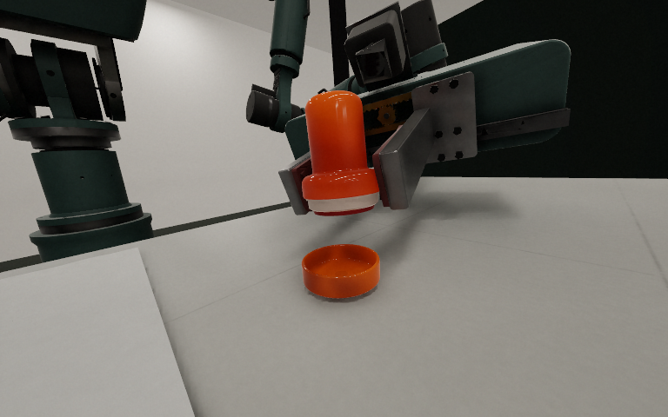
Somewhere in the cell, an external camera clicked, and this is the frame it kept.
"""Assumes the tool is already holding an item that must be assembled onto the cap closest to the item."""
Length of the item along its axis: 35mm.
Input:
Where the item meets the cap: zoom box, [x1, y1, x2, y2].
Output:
[210, 10, 510, 310]
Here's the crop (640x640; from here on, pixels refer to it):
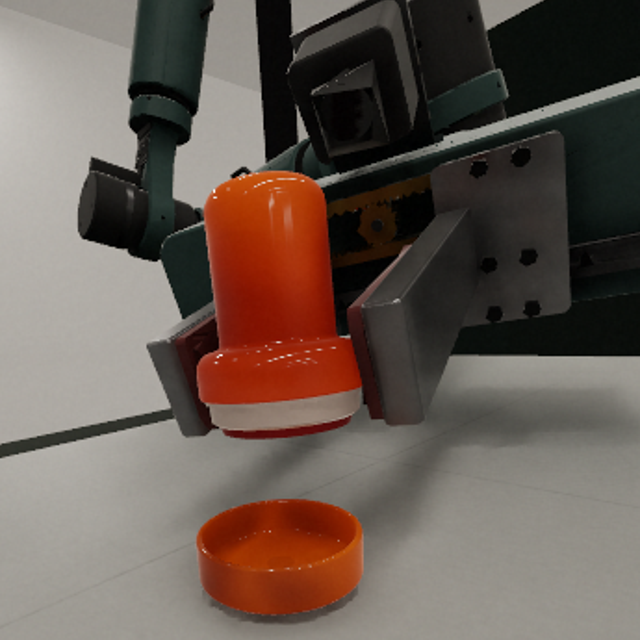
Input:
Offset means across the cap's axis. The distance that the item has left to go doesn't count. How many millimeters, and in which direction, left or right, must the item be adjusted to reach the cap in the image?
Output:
2 mm, left
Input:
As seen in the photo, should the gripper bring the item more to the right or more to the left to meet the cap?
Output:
It should bring it more to the left.
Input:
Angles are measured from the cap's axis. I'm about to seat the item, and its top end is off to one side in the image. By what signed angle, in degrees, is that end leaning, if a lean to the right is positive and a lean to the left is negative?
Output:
-2°
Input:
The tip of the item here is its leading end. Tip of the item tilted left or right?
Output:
Right
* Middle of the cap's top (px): [278, 528]
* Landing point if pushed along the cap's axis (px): [292, 514]
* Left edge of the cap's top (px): [195, 533]
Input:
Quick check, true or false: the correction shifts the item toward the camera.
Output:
True
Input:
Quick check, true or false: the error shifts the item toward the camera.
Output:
False
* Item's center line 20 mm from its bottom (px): [273, 294]
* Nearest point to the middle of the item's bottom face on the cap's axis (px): [271, 433]
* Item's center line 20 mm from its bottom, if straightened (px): [277, 293]
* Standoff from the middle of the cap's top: 15 mm
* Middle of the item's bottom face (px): [286, 424]
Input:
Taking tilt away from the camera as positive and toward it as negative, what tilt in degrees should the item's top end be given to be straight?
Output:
-3°
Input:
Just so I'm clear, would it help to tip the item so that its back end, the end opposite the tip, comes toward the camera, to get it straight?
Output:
Yes
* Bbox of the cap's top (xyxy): [195, 498, 362, 570]
